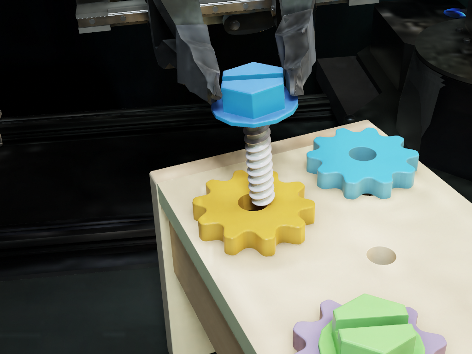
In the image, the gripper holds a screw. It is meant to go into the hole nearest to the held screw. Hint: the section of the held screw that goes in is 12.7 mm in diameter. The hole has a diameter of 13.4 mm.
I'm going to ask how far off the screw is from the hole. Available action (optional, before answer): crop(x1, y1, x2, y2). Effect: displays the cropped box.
crop(190, 110, 330, 250)
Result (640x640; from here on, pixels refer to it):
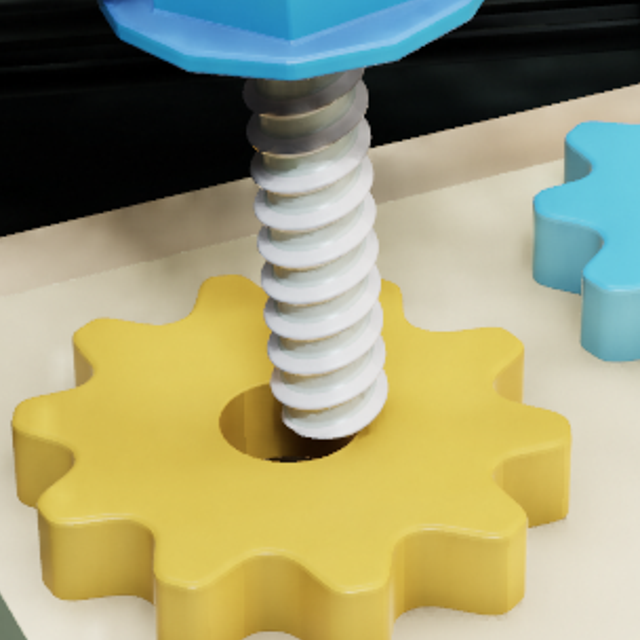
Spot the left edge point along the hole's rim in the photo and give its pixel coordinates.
[218, 421]
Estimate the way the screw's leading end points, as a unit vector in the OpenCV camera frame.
[0.09, 0.82, 0.57]
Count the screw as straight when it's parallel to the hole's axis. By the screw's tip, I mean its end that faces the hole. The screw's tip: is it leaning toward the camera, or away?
away
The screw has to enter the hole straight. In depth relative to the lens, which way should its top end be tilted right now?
Away from the lens
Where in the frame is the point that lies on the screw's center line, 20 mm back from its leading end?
[318, 236]
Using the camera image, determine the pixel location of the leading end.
[332, 410]
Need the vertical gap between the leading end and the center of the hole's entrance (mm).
0.9
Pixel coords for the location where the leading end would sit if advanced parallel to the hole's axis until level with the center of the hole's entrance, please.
[332, 417]
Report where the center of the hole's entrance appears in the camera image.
[289, 420]
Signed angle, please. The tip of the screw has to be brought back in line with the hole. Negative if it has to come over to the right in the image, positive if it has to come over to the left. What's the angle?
3°
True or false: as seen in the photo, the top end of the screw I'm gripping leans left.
True
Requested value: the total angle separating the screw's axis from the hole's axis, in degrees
4
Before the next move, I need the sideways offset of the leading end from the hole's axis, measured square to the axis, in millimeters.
4.1
